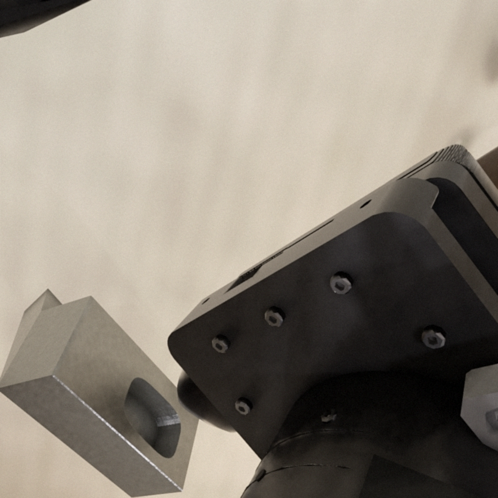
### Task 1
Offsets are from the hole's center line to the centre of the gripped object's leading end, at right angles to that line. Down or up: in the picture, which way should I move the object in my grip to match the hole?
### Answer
down
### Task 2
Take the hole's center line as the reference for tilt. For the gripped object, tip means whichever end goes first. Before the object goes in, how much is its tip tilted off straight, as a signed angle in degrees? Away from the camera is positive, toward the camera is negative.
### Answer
+16.8°
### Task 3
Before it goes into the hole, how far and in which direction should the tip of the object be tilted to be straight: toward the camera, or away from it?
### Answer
16.8° toward the camera
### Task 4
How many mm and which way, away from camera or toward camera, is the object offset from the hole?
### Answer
18.4 mm away from the camera.
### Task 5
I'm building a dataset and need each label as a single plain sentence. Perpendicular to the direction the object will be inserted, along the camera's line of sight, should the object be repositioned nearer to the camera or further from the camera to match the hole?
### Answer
It should be repositioned nearer to the camera.
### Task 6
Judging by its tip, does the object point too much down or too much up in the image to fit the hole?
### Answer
down
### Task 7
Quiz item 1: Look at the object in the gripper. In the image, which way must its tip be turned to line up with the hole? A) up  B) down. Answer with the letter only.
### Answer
A
